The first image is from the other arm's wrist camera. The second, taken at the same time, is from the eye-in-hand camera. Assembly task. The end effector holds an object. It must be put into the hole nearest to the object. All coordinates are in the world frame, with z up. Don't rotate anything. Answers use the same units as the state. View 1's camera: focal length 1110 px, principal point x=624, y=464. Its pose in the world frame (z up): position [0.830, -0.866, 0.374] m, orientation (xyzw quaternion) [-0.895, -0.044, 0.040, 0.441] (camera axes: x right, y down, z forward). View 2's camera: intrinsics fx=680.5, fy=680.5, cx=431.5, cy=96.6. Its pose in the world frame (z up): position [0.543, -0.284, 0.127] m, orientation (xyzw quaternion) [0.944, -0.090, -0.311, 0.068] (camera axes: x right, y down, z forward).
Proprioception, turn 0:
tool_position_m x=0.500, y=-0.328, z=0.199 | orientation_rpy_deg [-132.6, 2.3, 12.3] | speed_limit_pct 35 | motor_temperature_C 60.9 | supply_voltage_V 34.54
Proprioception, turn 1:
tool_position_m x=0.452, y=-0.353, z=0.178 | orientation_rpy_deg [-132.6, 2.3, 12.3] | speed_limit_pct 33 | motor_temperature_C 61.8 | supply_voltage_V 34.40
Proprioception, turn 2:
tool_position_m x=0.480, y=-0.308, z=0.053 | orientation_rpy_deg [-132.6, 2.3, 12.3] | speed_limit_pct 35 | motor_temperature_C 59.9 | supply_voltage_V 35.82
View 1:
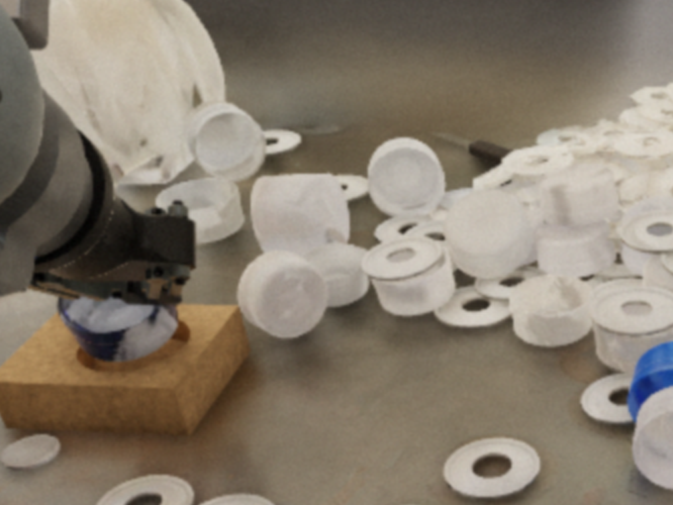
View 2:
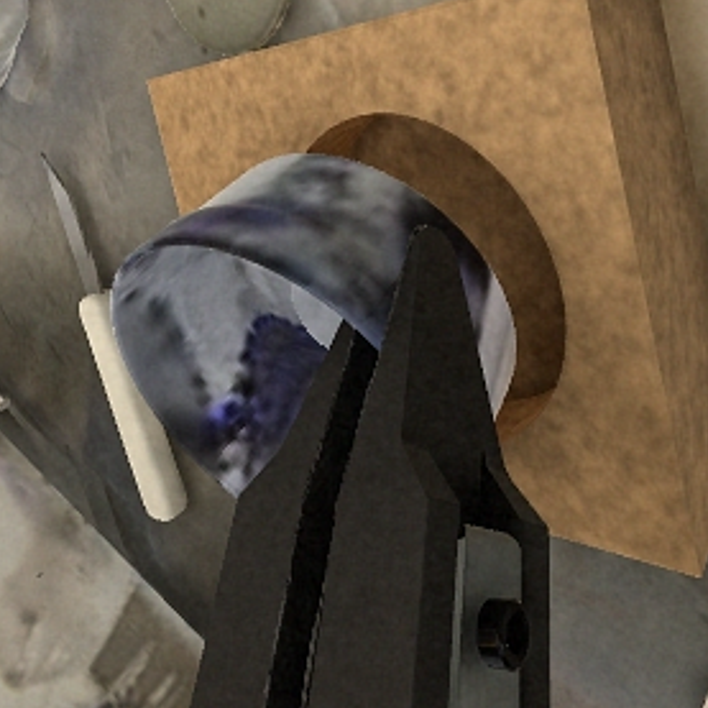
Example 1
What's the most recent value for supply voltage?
35.82 V
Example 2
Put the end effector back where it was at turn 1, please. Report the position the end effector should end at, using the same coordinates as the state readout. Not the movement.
x=0.452, y=-0.353, z=0.178
